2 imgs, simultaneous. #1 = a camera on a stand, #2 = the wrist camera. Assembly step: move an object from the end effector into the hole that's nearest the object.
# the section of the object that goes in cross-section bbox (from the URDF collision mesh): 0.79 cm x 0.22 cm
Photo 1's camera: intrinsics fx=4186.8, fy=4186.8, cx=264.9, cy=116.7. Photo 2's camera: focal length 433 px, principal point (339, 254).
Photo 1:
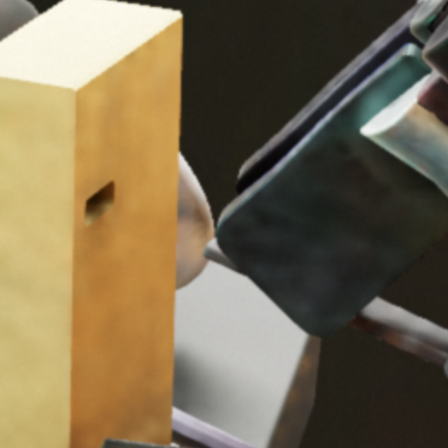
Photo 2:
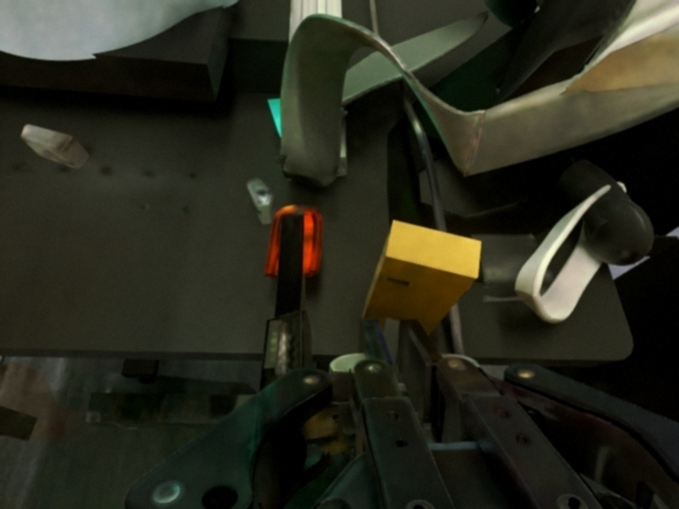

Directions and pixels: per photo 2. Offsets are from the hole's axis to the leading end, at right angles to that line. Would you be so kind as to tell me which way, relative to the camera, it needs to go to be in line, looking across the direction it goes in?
Toward the camera
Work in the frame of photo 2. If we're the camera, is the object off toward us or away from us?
away from us
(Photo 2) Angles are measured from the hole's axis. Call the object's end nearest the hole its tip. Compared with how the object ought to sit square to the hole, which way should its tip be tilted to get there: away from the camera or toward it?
Away from the camera
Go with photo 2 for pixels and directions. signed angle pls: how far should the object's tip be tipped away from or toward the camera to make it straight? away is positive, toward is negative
+16°
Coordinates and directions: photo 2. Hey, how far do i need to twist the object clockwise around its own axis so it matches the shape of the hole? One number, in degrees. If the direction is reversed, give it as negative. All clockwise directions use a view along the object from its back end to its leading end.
-2
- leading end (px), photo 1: (213, 241)
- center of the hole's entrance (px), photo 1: (99, 203)
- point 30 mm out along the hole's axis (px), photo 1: (310, 240)
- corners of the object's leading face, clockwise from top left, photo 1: (205, 242), (226, 225), (221, 239), (200, 257)
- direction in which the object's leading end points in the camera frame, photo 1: [-0.89, -0.40, 0.22]
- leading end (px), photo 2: (394, 319)
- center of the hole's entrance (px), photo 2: (398, 281)
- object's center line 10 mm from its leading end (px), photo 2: (390, 343)
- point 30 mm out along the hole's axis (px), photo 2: (385, 349)
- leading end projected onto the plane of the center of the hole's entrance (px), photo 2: (401, 285)
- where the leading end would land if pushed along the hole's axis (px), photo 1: (105, 222)
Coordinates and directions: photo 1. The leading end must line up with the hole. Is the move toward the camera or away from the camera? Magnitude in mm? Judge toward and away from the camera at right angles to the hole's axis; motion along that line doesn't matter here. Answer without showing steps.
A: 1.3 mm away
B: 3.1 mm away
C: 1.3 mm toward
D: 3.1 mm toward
D
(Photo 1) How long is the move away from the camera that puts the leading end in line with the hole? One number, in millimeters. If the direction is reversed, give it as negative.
-3.1
